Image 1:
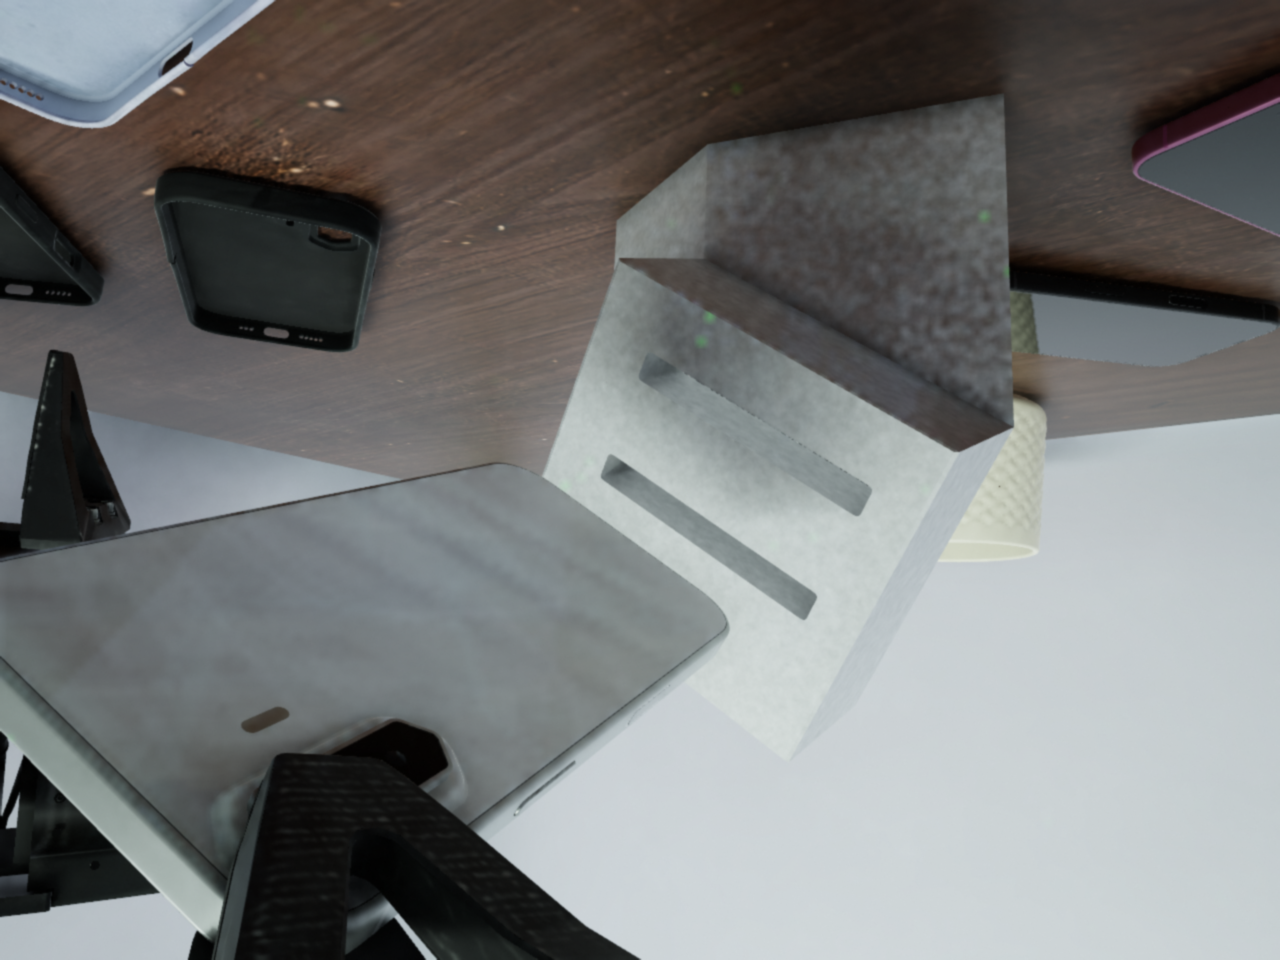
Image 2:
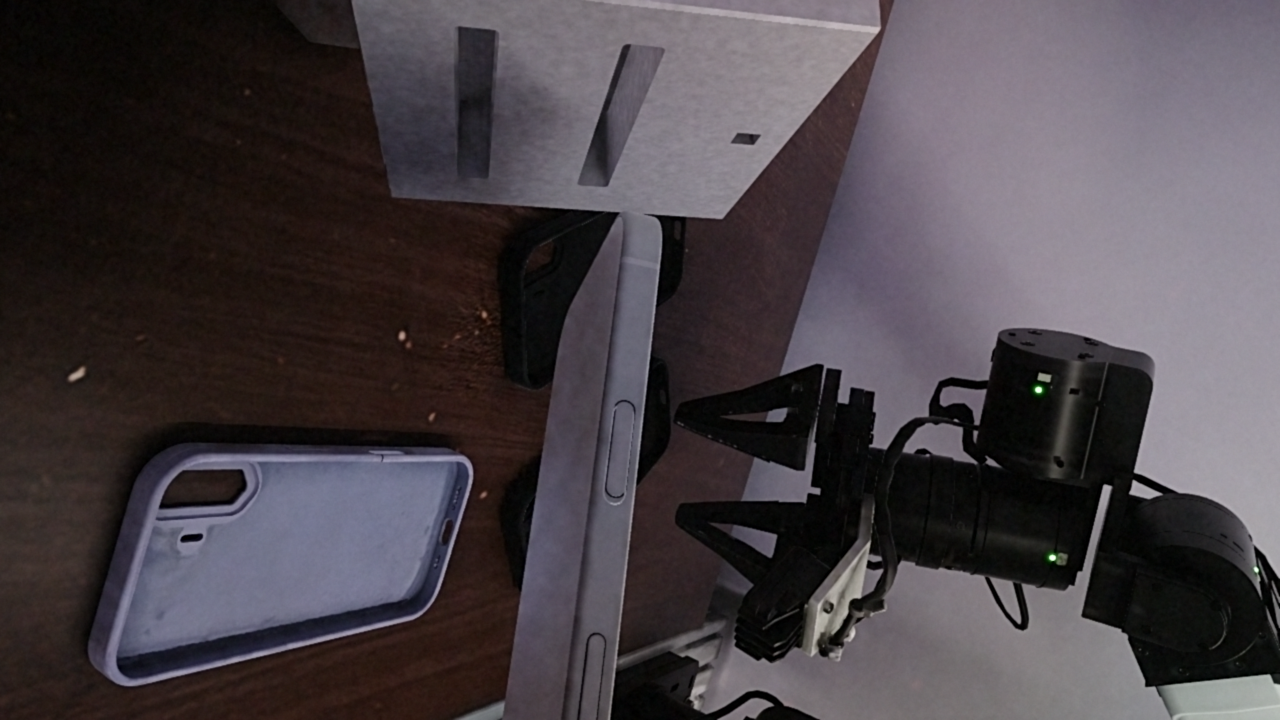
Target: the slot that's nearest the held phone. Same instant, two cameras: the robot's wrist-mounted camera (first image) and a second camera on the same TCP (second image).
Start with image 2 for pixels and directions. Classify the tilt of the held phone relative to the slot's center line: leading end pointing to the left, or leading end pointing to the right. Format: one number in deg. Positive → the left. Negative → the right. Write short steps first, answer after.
Leading end at [606, 266]
50 mm back along its center line: [578, 475]
If it were straight, that would be at [606, 482]
The difference has a component of 26.8 px to the left
At about 4.6 px/mm, that's 26.8 / 4.6 = 5.8 mm
Its tail end leans asin(5.8 / 50) = 7° that way, so its leading end points to the right
=> -7

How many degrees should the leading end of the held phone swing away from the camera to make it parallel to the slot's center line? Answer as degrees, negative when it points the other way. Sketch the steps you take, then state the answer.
If it were straight, the held phone would be seen about 73° from end-on
It's seen about 63° from end-on
Its tail end leans 73 - 63 = 10° nearer to the camera, so its leading end points further from the camera
=> -10

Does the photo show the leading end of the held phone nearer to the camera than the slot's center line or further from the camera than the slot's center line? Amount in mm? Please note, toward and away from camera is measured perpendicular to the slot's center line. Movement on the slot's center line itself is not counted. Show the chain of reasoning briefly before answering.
Image 2: leading end at [606, 266], slot at [614, 127]
Image 1: leading end at [618, 547], slot at [702, 532]
Let g be the gap along the axis, d the offset away from image 2's camera, and s the offset to the right in image 2
s ≈ -1.6 mm
In image 2 it looks 31.2 mm out along the axis: 0.9 g + 0.44 d = 31.2
In image 1 it looks -4.4 mm across the axis (down is positive): -0.67 d + 0.74 s = -4.4
Solving: g = 32.3 mm, d = 4.8 mm
=> Further, 4.8 mm

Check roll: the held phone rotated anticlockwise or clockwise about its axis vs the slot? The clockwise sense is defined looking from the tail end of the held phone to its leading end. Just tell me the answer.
Clockwise
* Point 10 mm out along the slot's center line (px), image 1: [682, 540]
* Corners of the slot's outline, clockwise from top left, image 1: [609, 452], [818, 595], [804, 622], [599, 477]
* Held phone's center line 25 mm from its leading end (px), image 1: [571, 567]
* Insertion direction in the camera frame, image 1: [0.58, -0.17, 0.80]
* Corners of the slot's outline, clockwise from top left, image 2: [623, 43], [666, 47], [607, 187], [576, 185]
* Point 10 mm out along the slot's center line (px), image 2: [614, 167]
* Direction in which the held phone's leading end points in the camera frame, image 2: [0.11, -0.93, 0.35]
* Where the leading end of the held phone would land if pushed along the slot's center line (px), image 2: [607, 136]
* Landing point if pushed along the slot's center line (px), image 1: [689, 520]

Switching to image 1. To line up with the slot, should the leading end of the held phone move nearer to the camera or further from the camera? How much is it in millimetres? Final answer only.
Nearer, 2.5 mm
